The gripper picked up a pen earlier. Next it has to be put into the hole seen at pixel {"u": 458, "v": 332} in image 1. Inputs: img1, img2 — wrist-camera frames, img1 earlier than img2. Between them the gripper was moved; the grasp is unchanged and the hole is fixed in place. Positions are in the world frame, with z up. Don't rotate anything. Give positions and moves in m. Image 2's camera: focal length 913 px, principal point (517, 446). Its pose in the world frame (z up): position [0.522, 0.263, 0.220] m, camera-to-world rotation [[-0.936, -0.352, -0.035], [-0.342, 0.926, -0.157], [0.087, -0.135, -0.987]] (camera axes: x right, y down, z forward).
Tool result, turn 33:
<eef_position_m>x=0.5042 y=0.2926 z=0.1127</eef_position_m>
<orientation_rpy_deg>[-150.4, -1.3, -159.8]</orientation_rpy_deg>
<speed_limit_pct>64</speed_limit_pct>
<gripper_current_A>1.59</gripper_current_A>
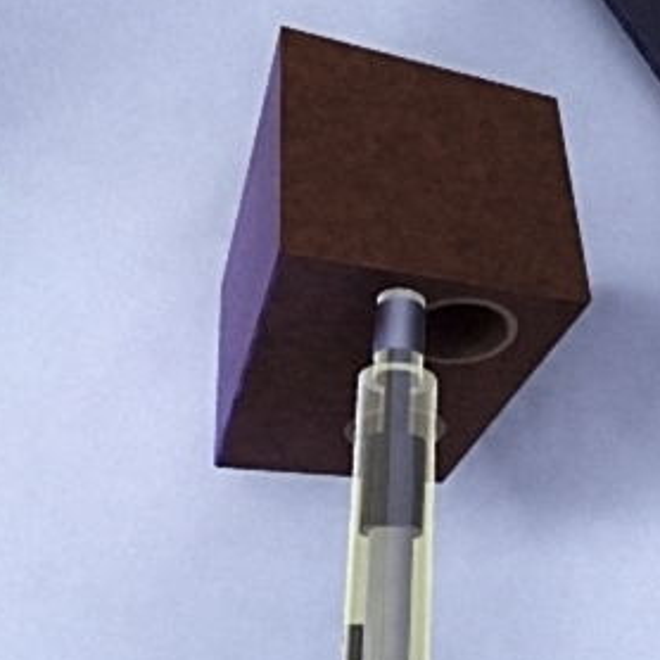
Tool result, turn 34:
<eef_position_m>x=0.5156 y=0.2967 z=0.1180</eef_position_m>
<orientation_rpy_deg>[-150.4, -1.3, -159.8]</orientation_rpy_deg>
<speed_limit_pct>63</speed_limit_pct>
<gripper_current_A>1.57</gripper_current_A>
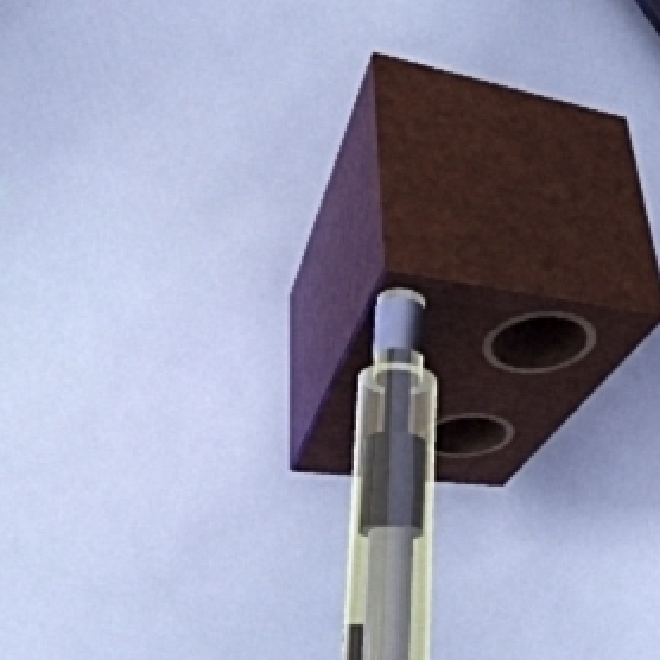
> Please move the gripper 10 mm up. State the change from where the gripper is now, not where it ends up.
x=0.0000 y=0.0000 z=0.0100
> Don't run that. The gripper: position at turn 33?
x=0.5042 y=0.2926 z=0.1127
